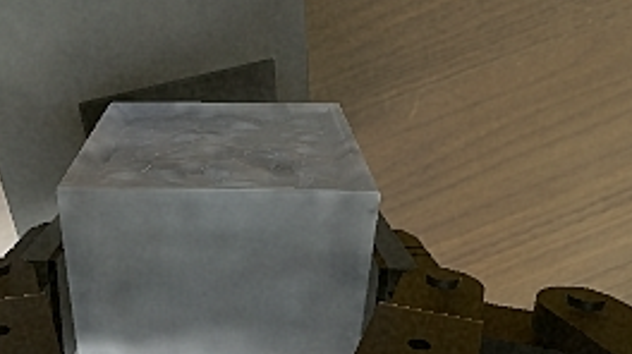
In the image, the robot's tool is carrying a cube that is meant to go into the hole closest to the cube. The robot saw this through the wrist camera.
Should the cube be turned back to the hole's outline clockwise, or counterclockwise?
counterclockwise

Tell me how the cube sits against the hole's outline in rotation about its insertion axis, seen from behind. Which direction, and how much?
Clockwise, 7 degrees

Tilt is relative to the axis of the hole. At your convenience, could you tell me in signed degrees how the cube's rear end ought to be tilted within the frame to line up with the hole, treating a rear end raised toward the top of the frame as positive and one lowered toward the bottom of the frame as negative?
+2°

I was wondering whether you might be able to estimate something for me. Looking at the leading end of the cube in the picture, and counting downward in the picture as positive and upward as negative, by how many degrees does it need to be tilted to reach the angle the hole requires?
+2°

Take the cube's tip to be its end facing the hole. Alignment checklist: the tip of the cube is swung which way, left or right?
right

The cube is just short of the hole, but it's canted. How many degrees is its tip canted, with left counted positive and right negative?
-22°

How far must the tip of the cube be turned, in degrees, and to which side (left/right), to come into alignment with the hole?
22 degrees, left
